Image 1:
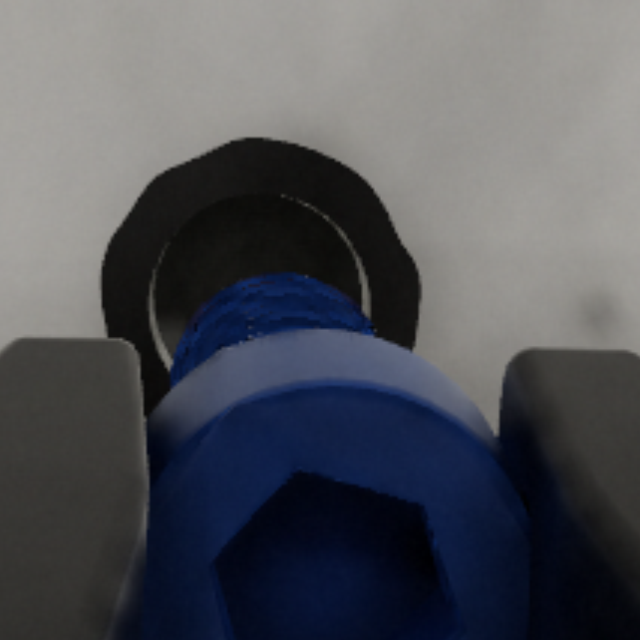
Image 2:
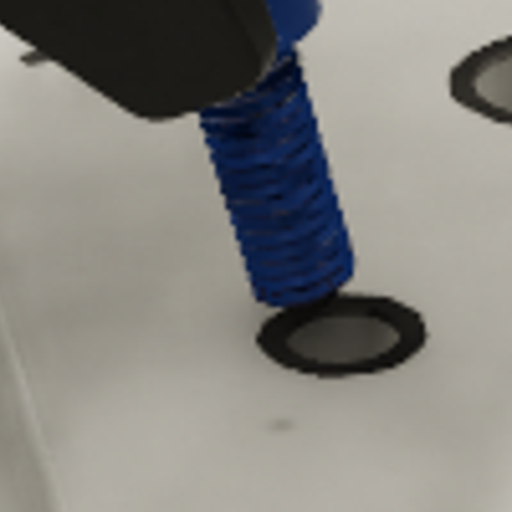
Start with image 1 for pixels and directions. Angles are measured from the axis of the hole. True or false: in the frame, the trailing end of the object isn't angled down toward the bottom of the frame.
False
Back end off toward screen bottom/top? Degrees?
Toward screen bottom, 10°
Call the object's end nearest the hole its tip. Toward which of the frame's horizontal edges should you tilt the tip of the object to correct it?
Toward the bottom edge
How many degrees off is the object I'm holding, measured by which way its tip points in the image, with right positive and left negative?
-3°
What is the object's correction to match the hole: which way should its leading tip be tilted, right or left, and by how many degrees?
Right, 3 degrees
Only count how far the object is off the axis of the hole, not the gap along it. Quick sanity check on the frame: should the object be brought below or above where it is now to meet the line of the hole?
Above
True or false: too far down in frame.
True
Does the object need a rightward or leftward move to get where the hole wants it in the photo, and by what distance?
Leftward, 1 mm
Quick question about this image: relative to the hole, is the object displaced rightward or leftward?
It's displaced rightward.
